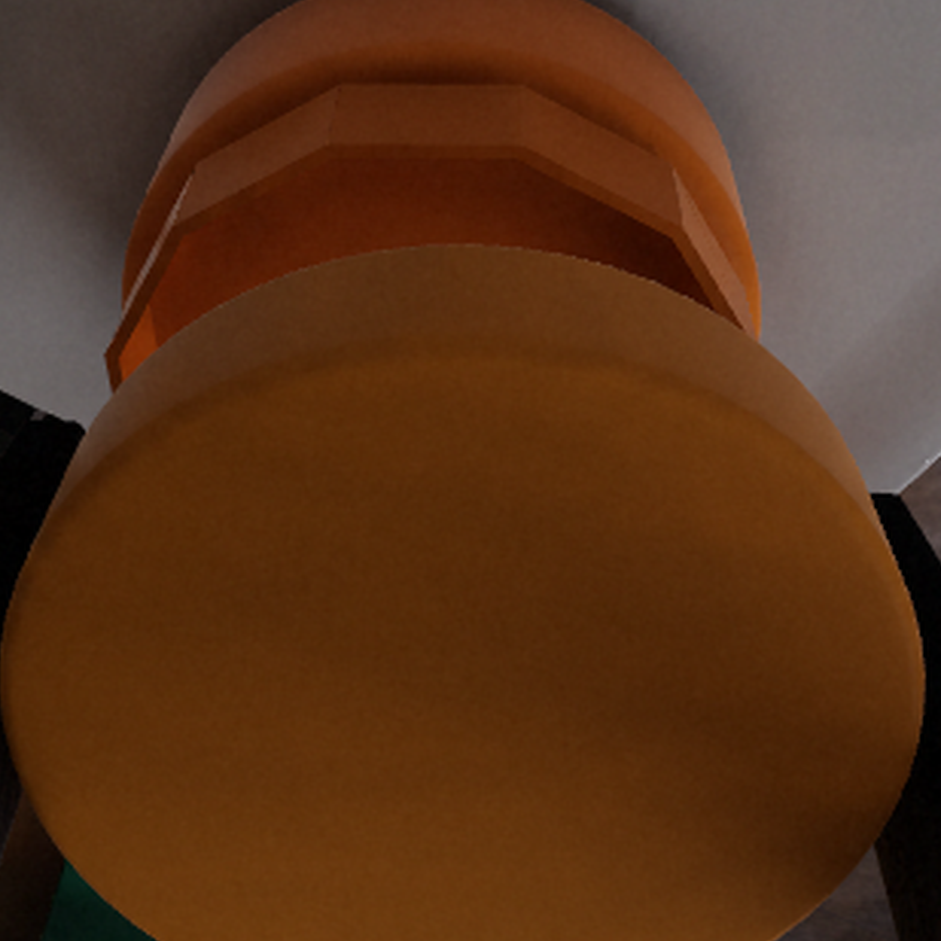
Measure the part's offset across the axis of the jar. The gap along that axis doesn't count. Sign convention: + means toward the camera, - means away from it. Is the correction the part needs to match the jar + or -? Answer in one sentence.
The correction is +.
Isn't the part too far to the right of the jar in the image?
Yes
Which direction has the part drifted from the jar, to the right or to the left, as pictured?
It has drifted to the right.
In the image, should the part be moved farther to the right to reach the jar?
No
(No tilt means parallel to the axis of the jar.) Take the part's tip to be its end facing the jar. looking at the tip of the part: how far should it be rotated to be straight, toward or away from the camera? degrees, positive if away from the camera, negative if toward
-6°
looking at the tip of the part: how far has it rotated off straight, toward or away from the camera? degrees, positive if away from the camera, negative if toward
+6°
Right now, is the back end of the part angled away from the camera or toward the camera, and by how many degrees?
Toward the camera, 6 degrees
